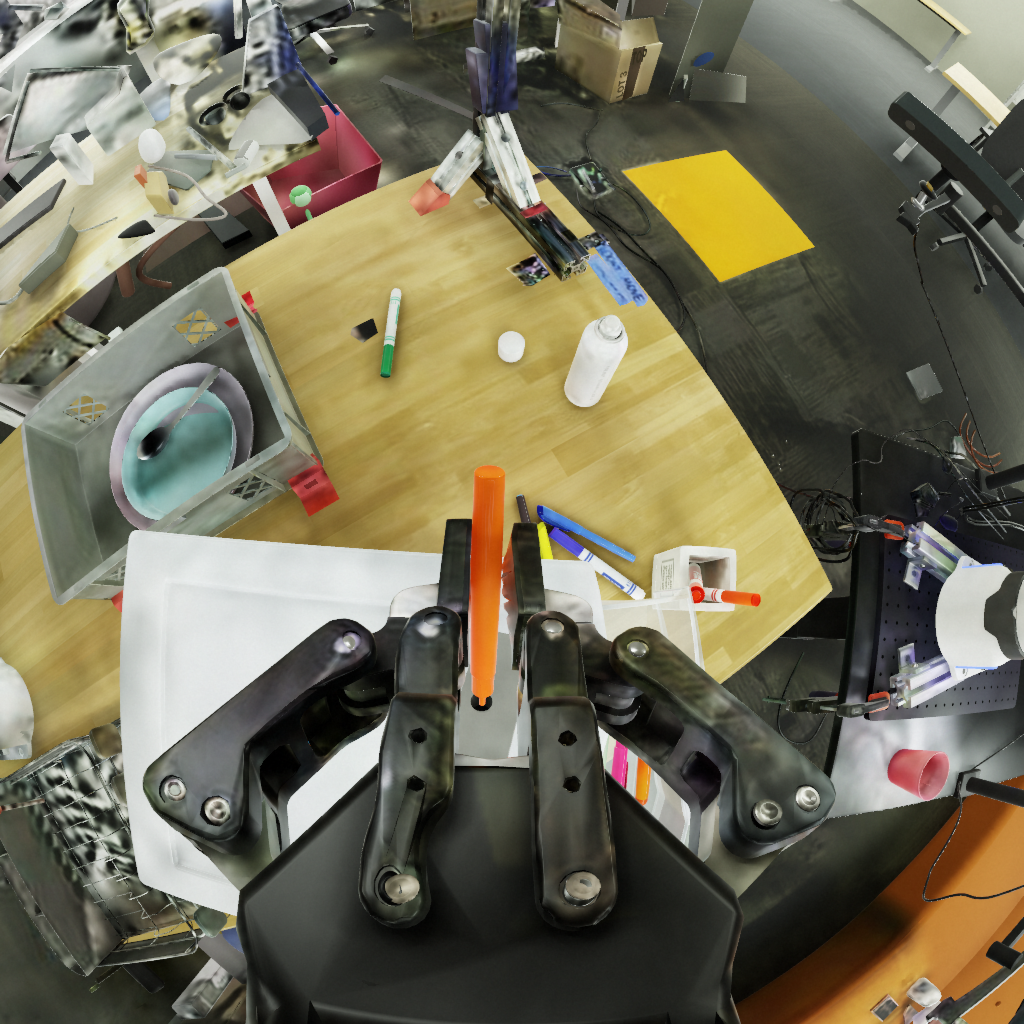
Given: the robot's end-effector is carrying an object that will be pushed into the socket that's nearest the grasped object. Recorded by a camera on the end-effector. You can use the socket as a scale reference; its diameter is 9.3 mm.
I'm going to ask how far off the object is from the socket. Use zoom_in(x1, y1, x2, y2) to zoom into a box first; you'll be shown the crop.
zoom_in(420, 640, 560, 780)
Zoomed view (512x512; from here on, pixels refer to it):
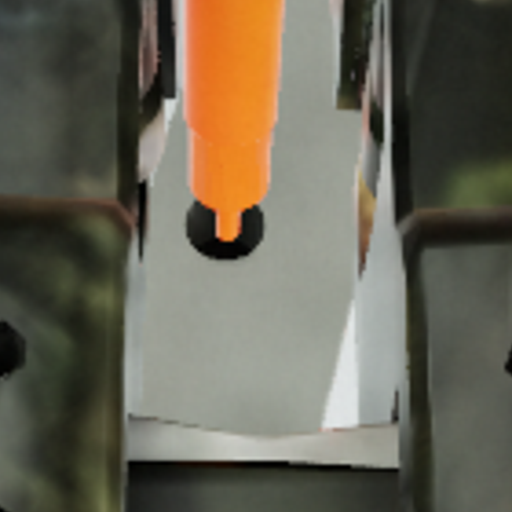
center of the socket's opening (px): [224, 224]
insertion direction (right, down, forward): [-0.07, 0.71, 0.70]
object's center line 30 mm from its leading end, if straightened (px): [233, 107]
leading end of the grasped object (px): [227, 236]
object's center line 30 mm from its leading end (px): [233, 43]
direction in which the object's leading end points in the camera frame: [-0.06, 0.86, 0.50]
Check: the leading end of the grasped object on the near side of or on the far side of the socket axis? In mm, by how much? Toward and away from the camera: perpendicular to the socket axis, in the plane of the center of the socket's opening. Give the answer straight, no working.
near side, 9 mm
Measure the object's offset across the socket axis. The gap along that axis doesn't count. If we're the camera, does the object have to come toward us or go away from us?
away from us
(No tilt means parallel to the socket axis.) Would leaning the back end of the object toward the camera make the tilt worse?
No
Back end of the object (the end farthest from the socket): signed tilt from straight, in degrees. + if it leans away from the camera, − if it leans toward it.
14°
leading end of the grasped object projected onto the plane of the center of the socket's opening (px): [224, 298]
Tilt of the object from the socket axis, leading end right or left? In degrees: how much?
right, 1°
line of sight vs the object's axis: 38°
